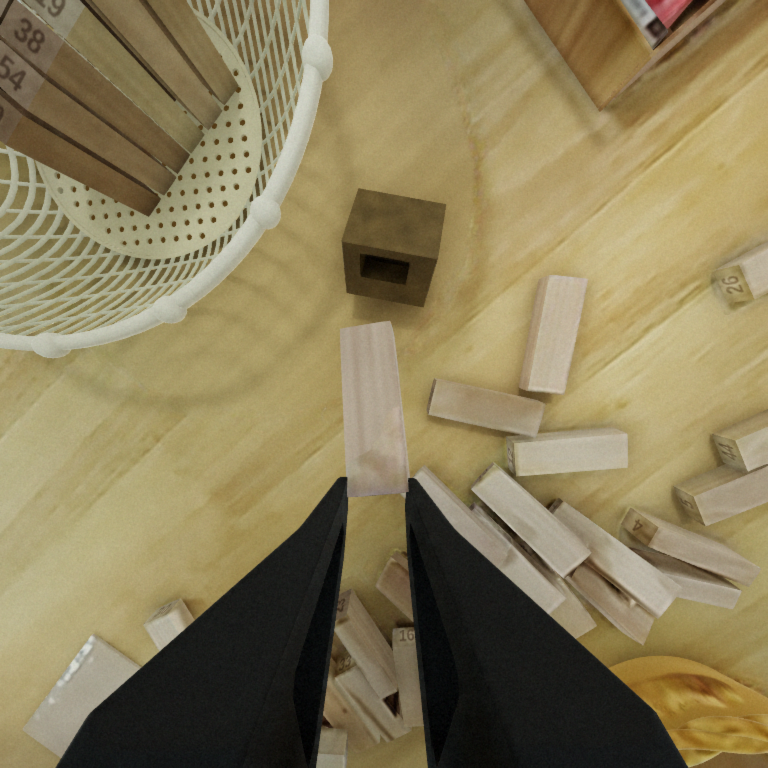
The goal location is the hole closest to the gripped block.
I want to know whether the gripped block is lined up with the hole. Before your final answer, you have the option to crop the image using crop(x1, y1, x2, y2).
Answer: crop(90, 190, 500, 600)
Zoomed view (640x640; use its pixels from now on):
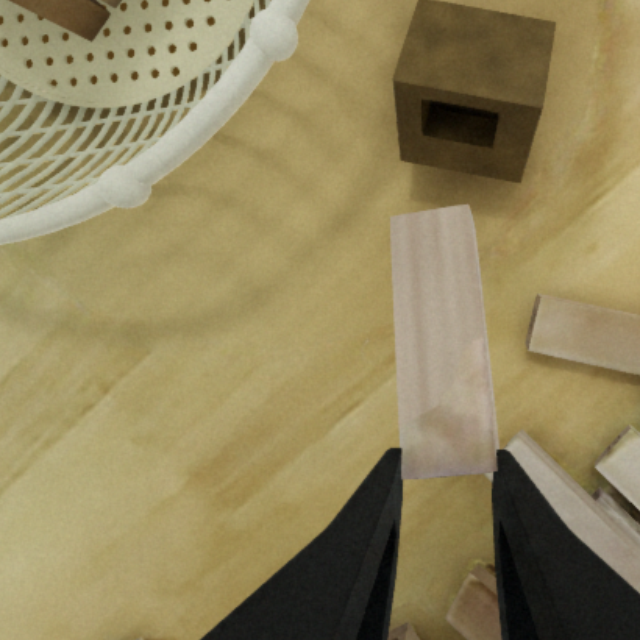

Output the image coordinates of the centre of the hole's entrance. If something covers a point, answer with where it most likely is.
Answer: (458, 124)

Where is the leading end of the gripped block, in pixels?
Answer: (434, 221)

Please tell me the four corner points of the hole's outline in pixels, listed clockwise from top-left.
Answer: (420, 98), (499, 113), (492, 148), (421, 135)

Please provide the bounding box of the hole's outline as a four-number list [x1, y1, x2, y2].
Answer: [420, 98, 499, 148]

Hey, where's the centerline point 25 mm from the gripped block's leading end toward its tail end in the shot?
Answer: (440, 306)

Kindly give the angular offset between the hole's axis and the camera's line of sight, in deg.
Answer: 47.5

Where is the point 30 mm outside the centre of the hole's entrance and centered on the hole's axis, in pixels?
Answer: (439, 206)

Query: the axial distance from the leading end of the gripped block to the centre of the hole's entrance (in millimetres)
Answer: 35.4

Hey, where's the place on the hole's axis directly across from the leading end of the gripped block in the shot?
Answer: (435, 222)

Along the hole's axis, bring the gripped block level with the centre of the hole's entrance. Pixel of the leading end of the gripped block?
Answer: (457, 123)

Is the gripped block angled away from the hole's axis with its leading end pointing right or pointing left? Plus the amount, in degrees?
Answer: 15.9° left

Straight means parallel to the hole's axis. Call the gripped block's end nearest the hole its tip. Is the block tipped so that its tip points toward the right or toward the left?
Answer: Its tip points toward the left.

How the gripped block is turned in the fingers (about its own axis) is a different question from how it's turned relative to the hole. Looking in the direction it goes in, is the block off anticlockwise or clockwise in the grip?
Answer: anticlockwise

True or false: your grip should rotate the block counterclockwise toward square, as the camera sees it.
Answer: False

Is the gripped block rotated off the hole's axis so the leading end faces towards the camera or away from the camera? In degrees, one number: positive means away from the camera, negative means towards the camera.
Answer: -1.0

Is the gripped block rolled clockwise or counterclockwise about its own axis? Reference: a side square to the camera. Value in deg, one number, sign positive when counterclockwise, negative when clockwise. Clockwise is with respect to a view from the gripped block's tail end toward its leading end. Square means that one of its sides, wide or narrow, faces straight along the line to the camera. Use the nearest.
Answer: 10.0

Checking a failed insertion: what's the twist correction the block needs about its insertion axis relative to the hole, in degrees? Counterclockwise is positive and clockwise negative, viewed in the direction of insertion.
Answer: -12.3°

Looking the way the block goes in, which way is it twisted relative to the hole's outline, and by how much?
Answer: Counterclockwise, 12.3°
